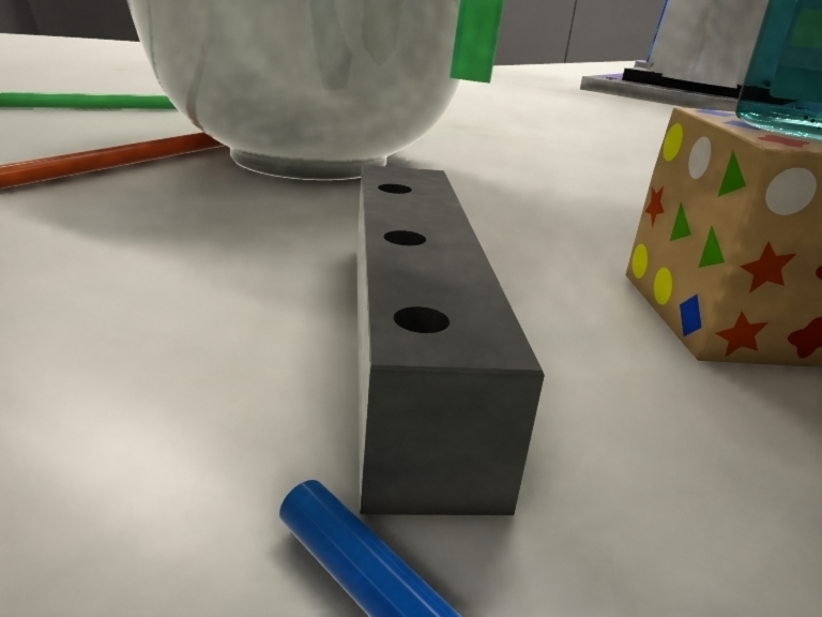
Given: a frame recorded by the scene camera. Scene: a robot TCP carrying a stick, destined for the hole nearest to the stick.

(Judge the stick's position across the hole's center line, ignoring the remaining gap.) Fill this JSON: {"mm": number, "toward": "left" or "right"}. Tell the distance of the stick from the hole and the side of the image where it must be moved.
{"mm": 10, "toward": "left"}

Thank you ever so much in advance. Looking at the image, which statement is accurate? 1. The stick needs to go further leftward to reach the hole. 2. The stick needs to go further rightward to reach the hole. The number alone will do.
1

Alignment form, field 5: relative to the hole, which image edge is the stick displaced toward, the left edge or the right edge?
Right edge

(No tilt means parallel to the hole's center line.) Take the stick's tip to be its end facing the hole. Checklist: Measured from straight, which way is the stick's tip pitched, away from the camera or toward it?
The tip is pitched 5° toward the camera.

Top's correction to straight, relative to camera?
5° toward the camera.
